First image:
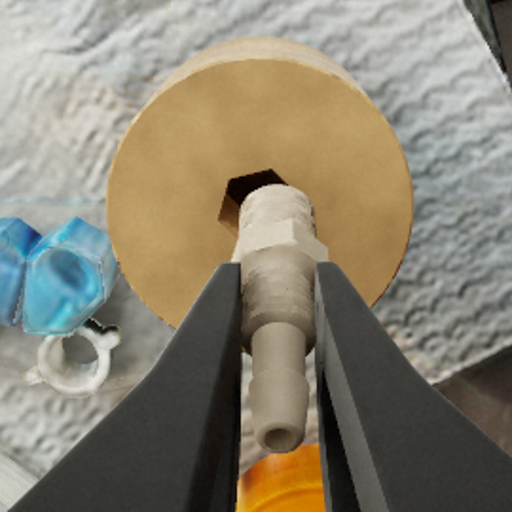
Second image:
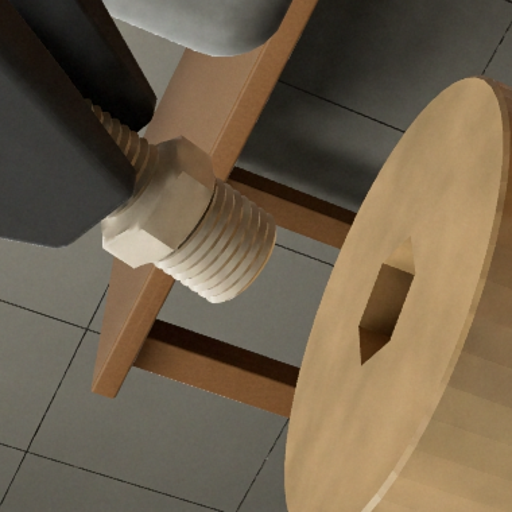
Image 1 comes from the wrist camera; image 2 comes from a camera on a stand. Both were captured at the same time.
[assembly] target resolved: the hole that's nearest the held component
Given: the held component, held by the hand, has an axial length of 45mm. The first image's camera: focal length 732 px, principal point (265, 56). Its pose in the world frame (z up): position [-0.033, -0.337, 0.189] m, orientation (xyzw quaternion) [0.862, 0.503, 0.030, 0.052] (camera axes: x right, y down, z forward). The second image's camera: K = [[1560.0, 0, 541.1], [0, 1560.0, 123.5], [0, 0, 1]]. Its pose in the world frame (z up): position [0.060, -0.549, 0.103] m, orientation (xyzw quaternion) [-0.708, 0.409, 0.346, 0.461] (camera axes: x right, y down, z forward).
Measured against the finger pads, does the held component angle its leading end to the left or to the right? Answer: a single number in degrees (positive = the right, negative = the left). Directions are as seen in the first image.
0
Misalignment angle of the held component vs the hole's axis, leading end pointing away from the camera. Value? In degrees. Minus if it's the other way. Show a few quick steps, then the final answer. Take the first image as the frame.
If it were straight, the held component would be seen about 19° from end-on
It's seen about 38° from end-on
Its tail end leans 38 - 19 = 19° further from the camera, so its leading end points nearer to the camera
Answer: -19
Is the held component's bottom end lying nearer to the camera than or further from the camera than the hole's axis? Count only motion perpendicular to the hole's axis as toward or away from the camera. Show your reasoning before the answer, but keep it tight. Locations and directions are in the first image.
The first image: leading end at (277, 213), hole at (259, 209)
The second image: leading end at (243, 260), hole at (386, 300)
Let g be the gap along the axis, d the offset away from the first image's camera, and s the offset to the right in the first image
s ≈ 3.3 mm
In the first image it looks 0.6 mm out along the axis: 0.32 g + 0.95 d - 0.03 s = 0.6
In the second image it looks 18.8 mm out along the axis: 0.96 g - 0.2 d + 0.21 s = 18.8
Solving: g = 17.8 mm, d = -5.2 mm
Answer: nearer
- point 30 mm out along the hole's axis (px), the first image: (258, 269)
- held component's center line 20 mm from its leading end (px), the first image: (278, 295)
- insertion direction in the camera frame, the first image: [0.00, -0.12, 0.99]
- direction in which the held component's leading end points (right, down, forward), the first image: [0.01, -0.43, 0.90]
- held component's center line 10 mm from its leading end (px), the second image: (183, 218)
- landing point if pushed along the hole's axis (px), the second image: (369, 306)
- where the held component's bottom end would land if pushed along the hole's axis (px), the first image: (276, 184)
